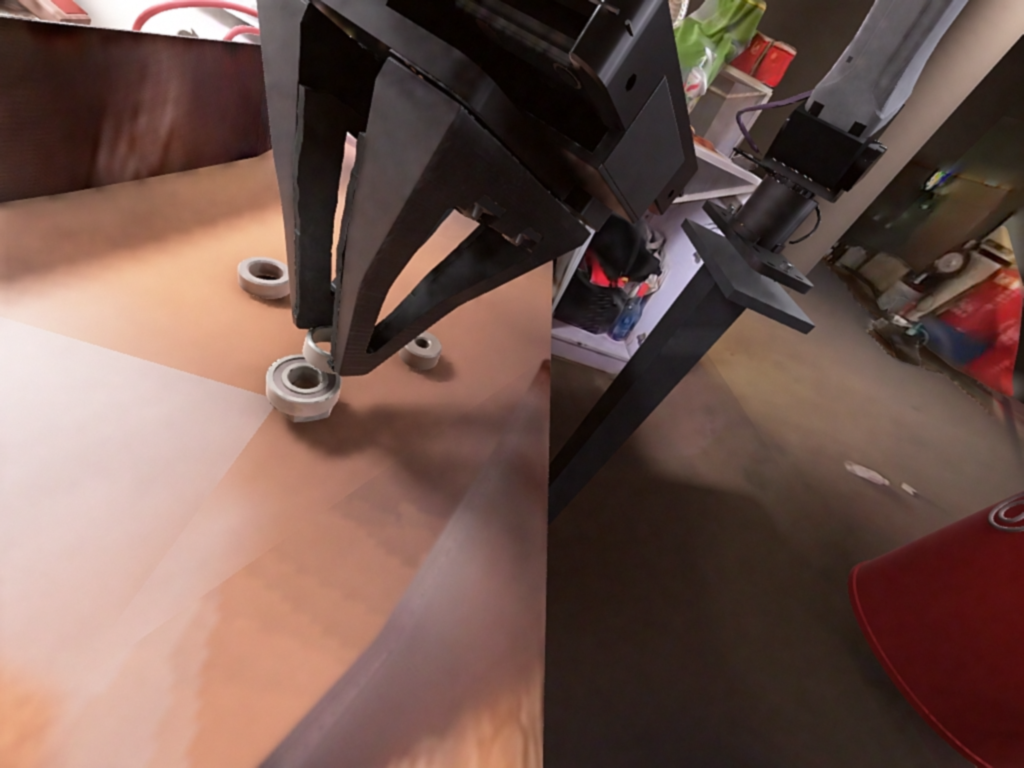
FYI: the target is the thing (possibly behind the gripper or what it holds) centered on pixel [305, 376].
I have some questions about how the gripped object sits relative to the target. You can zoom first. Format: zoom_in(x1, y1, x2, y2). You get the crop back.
zoom_in(170, 240, 400, 470)
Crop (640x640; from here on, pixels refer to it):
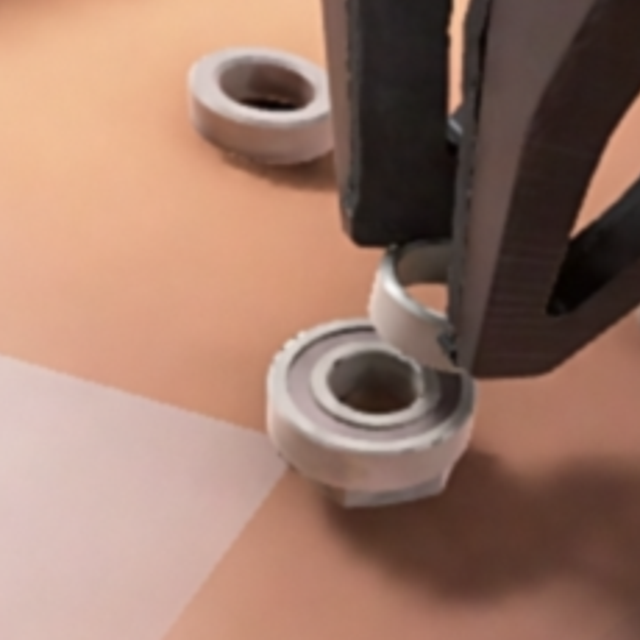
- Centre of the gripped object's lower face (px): [450, 326]
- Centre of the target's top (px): [377, 380]
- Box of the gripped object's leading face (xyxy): [368, 278, 528, 376]
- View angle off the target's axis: 44.3 deg
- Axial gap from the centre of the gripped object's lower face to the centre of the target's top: 6 mm
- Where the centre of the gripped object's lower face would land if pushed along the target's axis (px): [445, 360]

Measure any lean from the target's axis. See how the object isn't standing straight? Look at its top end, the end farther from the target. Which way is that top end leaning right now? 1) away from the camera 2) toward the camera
1

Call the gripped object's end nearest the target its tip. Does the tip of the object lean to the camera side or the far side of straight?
It leans to the camera side, by 4.6°.

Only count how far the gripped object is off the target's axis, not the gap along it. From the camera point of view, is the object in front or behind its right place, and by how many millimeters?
Behind, 5 mm

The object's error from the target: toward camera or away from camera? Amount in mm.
Away from camera, 5 mm.

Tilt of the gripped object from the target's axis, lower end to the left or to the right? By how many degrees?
Left, 6.8 deg

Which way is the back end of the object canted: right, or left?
It's canted right.
